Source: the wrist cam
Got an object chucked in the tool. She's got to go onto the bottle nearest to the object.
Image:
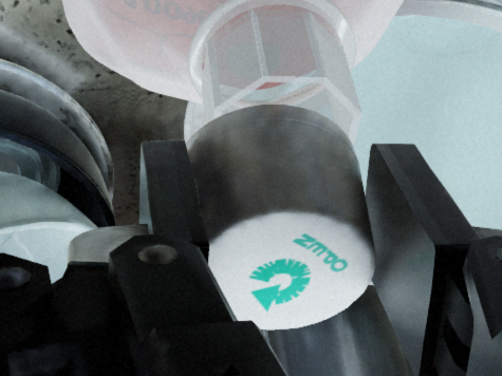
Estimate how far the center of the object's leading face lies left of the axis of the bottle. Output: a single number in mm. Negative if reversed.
5

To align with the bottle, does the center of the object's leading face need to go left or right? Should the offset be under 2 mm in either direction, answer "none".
Right

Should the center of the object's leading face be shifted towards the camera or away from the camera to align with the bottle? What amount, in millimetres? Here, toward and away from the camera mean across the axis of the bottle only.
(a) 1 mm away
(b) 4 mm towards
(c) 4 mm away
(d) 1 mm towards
b

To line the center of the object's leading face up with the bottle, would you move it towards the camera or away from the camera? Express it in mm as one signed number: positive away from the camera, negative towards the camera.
-4
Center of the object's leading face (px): (263, 174)
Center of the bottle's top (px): (283, 133)
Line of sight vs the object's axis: 44°
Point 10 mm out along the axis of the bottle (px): (291, 172)
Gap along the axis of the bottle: 6 mm
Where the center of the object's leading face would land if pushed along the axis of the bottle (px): (260, 152)
